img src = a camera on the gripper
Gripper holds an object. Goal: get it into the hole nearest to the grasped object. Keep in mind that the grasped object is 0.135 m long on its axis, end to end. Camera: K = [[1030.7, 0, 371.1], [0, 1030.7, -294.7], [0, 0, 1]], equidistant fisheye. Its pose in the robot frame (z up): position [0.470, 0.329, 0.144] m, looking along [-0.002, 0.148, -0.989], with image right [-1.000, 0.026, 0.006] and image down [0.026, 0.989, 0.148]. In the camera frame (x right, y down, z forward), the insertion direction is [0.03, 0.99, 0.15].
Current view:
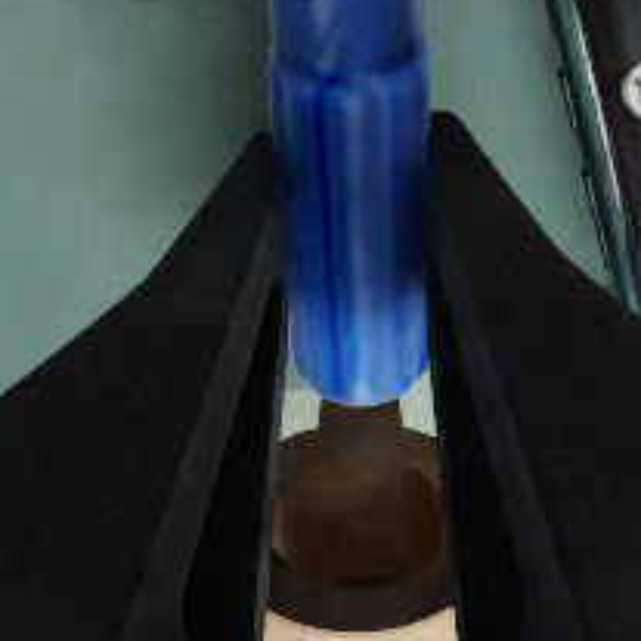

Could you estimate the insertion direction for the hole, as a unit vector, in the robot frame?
[0.00, 1.00, 0.00]
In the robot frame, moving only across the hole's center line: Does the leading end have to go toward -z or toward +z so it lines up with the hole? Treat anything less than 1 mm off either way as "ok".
+z
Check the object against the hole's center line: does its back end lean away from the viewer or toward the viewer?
Toward
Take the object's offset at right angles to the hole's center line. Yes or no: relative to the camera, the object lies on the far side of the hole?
Yes
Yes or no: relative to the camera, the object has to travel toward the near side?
Yes
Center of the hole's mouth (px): (358, 519)
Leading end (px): (361, 368)
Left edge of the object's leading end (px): (301, 370)
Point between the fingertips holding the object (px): (354, 162)
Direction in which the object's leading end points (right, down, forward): [0.02, 0.97, 0.23]
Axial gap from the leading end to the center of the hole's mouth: 11 mm
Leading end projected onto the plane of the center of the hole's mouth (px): (364, 427)
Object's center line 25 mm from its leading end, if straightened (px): (354, 212)
